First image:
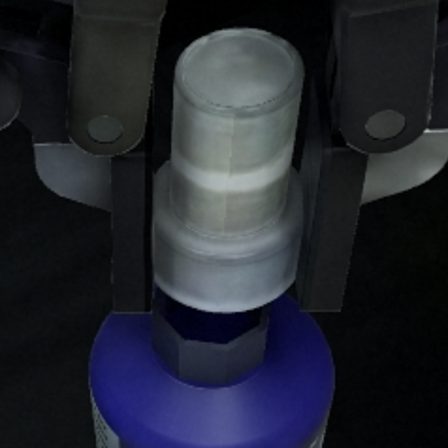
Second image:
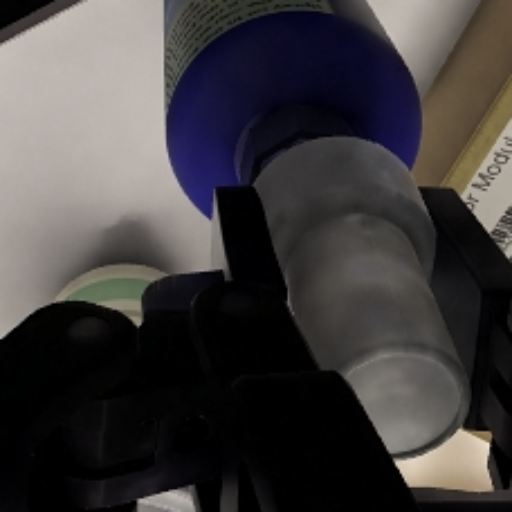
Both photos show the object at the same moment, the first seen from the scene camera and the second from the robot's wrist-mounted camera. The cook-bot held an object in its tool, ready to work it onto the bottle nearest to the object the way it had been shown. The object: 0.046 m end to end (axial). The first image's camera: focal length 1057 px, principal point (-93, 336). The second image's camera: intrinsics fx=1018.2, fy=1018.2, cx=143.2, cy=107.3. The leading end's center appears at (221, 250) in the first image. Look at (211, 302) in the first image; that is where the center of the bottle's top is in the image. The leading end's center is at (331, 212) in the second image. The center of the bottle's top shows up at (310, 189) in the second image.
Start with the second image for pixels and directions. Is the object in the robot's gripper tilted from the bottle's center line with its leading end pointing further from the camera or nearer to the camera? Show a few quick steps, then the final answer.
Leading end at (331, 212)
30 mm back along its center line: (369, 327)
If it were straight, that would be at (367, 322)
The difference has a component of 6.1 px further from the camera
At about 5.91 px/mm, that's 6.1 / 5.91 = 1.0 mm
Its back end leans asin(1.0 / 30) = 2° that way, so its leading end points nearer to the camera
=> nearer

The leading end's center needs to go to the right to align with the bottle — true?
no

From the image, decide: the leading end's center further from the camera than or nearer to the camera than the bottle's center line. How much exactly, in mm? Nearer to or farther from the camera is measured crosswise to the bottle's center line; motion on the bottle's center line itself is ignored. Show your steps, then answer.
The second image: leading end at (331, 212), bottle at (310, 189)
The first image: leading end at (221, 250), bottle at (211, 302)
Let g be the gap along the axis, d the offset away from the second image's camera, and s the offset to the right in the second image
s ≈ 2.2 mm
In the second image it looks 4.6 mm out along the axis: 0.5 g + 0.87 d - 0.01 s = 4.6
In the first image it looks 9.8 mm out along the axis: 0.61 g - 0.73 d + 0.31 s = 9.8
Solving: g = 12.6 mm, d = -1.9 mm
=> 1.9 mm nearer

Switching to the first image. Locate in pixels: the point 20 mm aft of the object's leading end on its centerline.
(228, 178)

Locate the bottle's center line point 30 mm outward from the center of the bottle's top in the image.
(217, 198)

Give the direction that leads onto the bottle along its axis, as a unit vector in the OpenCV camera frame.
[0.19, 0.58, 0.79]

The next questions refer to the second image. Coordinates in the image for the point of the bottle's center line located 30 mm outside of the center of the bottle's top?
(339, 285)

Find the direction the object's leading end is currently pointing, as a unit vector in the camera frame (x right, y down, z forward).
[-0.01, -0.44, 0.90]

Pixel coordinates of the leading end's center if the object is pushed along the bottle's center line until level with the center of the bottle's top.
(319, 176)

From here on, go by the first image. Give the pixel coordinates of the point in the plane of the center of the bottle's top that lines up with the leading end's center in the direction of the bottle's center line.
(218, 292)
